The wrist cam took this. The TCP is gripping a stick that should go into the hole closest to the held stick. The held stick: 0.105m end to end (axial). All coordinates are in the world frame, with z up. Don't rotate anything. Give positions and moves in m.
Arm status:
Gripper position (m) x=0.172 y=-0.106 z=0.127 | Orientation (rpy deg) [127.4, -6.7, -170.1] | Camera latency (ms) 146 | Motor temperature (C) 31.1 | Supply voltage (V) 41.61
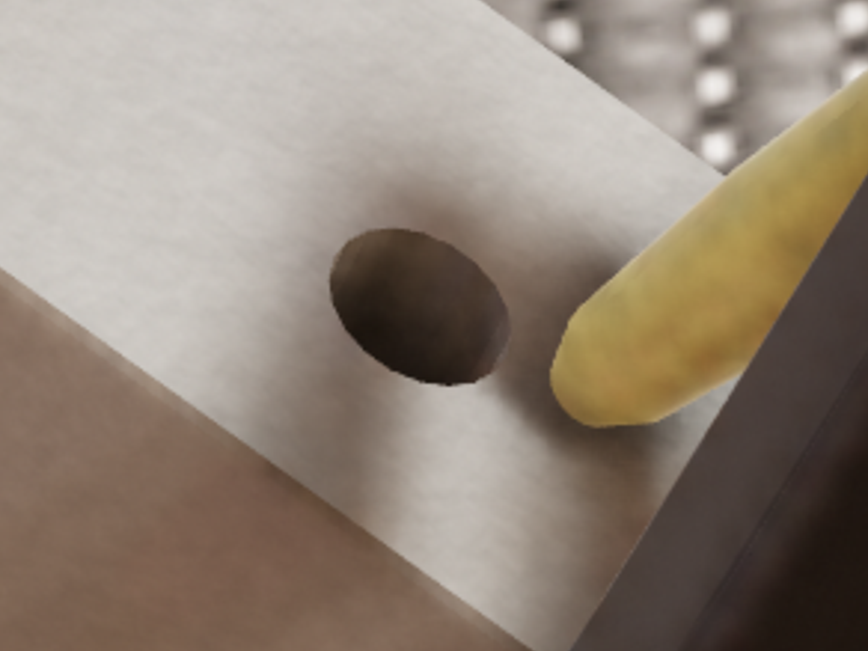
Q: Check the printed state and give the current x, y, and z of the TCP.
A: x=0.172 y=-0.106 z=0.127
